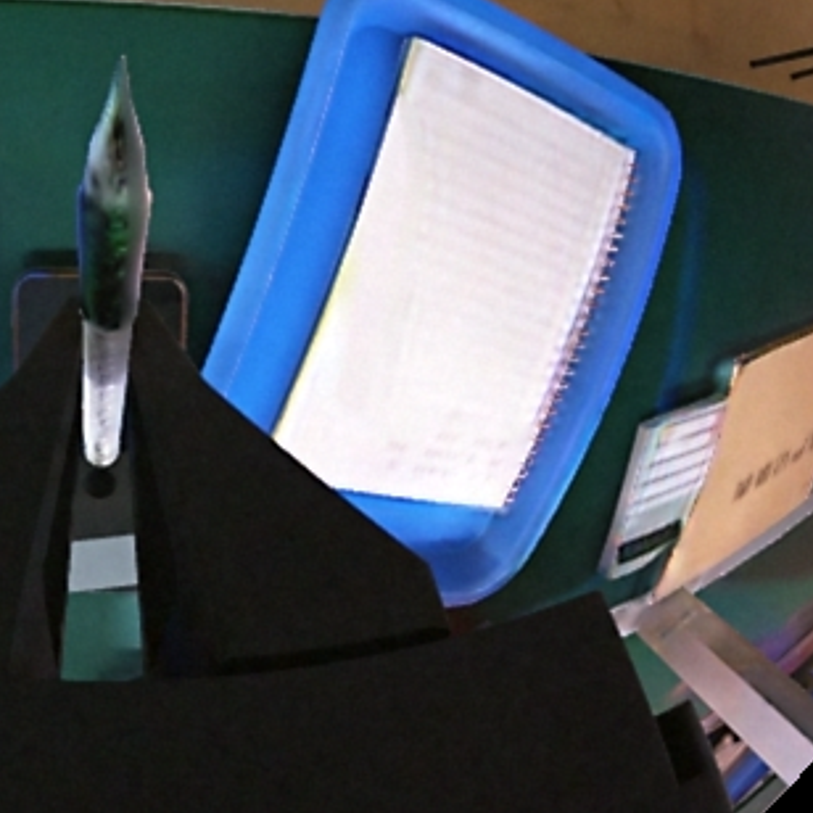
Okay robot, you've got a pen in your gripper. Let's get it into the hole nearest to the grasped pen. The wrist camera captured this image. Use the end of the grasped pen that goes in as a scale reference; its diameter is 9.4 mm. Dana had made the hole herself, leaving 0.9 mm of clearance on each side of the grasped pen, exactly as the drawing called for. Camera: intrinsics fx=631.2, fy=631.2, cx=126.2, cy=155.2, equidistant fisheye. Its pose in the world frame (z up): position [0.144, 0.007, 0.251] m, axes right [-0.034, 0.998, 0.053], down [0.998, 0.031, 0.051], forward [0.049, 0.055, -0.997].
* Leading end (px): [101, 451]
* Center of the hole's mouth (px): [99, 483]
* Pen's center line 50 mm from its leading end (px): [105, 382]
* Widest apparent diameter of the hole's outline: 35 px
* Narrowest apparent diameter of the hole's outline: 30 px
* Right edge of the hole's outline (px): [117, 484]
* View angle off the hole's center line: 26 degrees
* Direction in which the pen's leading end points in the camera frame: [-0.05, 0.69, 0.72]
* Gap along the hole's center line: 31 mm
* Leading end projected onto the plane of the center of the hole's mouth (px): [98, 496]
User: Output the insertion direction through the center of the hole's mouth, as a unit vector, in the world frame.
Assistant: [0.85, 0.00, -0.53]
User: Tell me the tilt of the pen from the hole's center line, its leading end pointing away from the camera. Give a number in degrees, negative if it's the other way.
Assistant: +11
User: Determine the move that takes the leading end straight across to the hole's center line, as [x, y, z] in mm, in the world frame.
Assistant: [-2.5, 0.4, -4.1]
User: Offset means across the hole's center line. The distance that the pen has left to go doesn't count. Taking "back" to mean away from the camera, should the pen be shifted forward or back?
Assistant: back
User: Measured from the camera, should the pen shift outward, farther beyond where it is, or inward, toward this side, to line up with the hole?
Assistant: Outward
